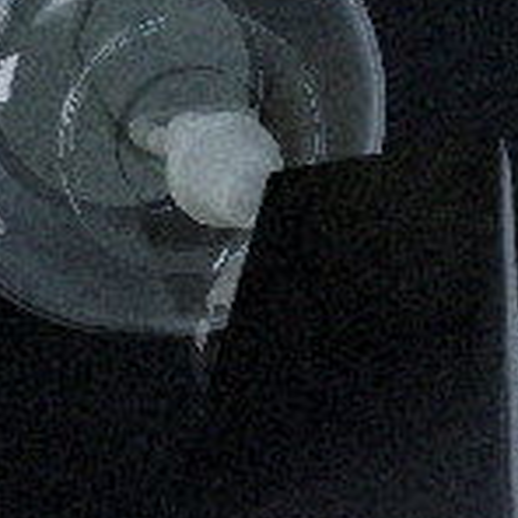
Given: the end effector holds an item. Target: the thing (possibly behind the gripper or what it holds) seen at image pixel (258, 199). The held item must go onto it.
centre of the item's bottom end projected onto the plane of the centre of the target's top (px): (255, 230)
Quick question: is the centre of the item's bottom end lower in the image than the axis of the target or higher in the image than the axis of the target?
lower
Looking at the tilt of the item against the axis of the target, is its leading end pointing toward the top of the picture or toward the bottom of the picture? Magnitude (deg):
up, 11 degrees
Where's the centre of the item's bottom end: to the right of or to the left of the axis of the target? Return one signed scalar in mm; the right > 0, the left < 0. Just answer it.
-0.7
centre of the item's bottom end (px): (322, 298)
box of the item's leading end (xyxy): [186, 163, 438, 423]
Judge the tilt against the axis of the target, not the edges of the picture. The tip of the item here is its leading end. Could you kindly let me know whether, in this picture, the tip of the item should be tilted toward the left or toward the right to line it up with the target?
The tip should be tilted toward the right.
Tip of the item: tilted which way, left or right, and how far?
12° to the left
